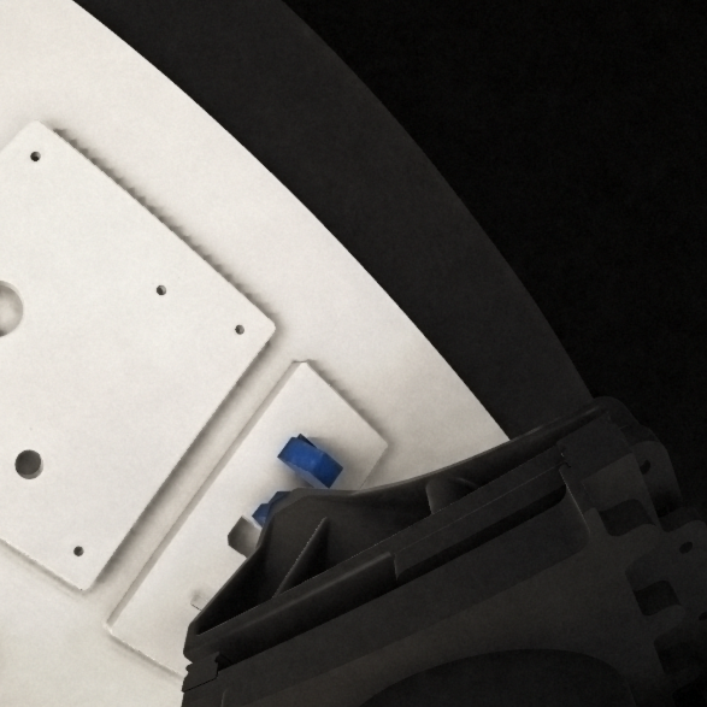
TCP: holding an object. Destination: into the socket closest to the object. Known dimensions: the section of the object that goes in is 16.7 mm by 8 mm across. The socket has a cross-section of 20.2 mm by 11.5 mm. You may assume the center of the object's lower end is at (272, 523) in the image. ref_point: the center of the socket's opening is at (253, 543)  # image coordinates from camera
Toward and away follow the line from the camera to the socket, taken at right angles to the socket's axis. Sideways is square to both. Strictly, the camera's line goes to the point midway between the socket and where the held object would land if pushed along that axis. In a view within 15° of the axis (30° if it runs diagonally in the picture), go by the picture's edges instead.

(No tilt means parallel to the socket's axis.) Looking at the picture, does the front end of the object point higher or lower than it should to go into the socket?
lower

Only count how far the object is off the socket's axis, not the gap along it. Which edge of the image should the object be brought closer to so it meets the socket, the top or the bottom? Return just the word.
bottom

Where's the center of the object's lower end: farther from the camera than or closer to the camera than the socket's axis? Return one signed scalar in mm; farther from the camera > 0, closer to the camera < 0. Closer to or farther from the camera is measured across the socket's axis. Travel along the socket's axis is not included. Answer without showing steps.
2.0

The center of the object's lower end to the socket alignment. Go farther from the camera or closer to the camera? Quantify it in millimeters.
Closer, 2.0 mm

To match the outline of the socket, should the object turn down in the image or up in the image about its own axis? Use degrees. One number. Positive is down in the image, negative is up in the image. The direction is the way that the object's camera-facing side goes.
10

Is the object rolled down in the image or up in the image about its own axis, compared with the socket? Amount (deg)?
Up, 10 degrees

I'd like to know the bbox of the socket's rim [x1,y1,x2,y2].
[228, 515, 281, 566]

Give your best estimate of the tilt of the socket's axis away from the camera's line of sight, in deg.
28 degrees

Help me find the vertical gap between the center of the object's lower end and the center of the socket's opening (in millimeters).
2.3 mm

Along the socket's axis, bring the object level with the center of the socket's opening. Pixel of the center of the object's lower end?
(269, 522)
